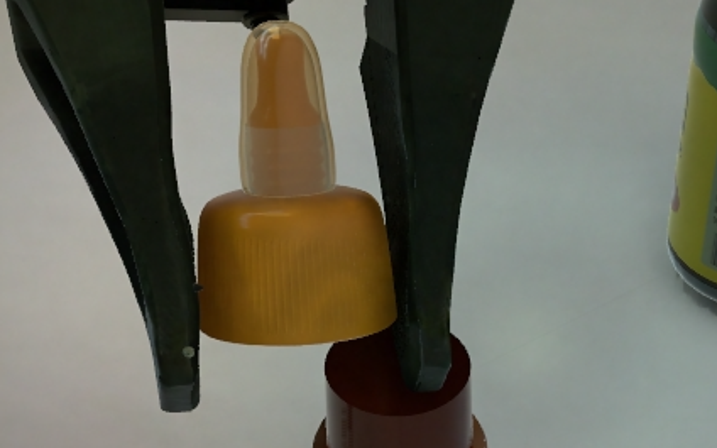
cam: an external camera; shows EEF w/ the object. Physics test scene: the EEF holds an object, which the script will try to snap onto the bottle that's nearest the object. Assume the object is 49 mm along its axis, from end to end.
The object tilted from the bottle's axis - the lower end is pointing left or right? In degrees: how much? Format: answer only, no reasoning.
right, 1°

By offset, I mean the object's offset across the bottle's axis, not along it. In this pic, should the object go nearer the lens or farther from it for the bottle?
Nearer

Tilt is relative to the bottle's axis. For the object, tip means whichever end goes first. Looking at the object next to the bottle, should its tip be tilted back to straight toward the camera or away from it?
Its tip should be tilted back away from the camera.

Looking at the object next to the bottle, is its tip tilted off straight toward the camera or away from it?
Its tip is tilted off toward the camera.
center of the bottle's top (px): (398, 365)
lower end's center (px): (298, 322)
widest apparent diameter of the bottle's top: 147 px
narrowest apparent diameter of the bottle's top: 98 px
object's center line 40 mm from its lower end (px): (285, 79)
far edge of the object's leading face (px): (300, 300)
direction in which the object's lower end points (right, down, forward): [0.02, 0.97, 0.24]
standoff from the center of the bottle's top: 7.6 mm
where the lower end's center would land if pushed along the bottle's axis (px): (300, 356)
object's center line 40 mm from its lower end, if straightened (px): (287, 123)
